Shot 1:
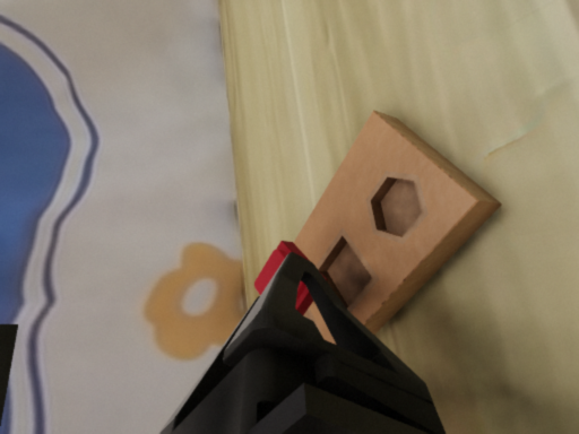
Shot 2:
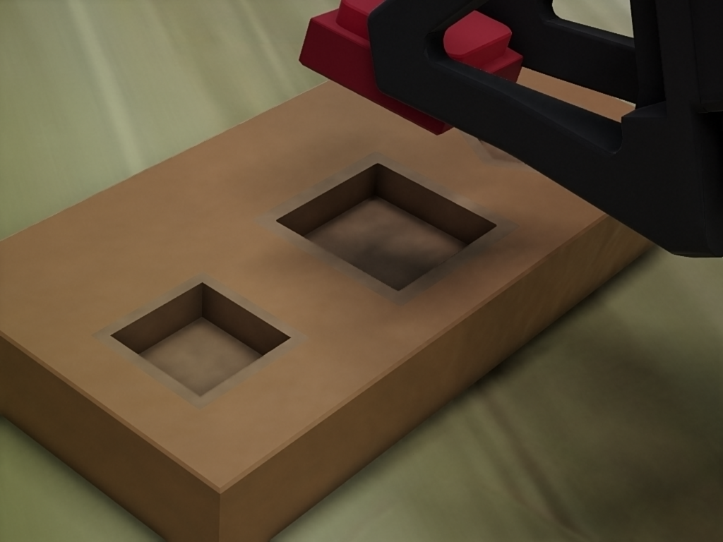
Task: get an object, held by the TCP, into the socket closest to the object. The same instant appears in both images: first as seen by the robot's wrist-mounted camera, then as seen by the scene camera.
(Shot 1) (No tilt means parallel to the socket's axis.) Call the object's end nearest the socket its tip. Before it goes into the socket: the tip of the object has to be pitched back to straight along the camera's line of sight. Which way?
Toward the lens
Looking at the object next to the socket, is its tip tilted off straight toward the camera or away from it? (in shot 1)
Its tip is tilted off away from the camera.
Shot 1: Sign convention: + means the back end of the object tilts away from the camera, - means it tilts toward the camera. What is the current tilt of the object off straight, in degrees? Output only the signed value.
-12
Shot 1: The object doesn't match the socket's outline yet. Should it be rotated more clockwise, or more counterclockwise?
It should be rotated more clockwise.
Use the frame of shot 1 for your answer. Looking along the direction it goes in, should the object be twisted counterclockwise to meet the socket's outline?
No.
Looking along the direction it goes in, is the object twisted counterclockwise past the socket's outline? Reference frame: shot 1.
Yes.
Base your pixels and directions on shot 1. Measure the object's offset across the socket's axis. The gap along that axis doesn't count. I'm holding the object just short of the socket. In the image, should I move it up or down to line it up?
up
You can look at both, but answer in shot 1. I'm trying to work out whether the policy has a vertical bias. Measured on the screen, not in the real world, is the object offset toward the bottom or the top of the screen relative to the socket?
Bottom
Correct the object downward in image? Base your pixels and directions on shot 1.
No
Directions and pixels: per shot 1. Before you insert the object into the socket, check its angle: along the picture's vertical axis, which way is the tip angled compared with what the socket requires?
Down
